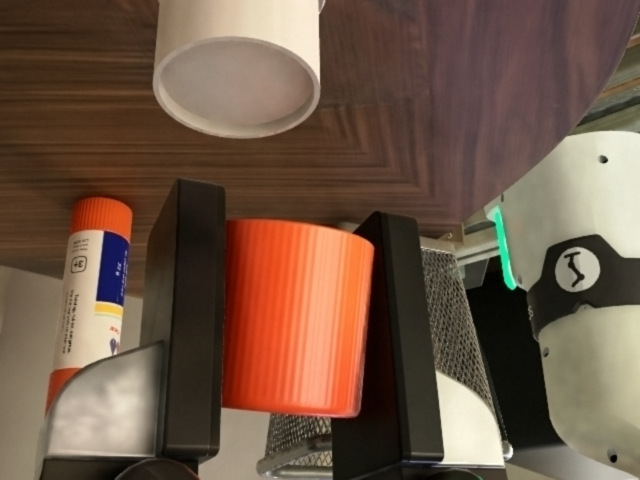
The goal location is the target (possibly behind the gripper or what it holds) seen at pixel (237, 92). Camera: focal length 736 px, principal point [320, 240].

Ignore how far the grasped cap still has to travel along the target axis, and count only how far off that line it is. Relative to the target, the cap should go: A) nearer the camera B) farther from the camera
A
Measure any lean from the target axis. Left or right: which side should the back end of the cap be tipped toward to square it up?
Right
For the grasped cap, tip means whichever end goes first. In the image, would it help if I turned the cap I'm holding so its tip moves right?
No
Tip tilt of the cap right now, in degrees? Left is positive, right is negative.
-5°
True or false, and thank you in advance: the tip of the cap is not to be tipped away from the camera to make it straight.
False
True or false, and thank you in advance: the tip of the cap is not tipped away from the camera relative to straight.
True
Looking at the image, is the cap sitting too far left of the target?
No
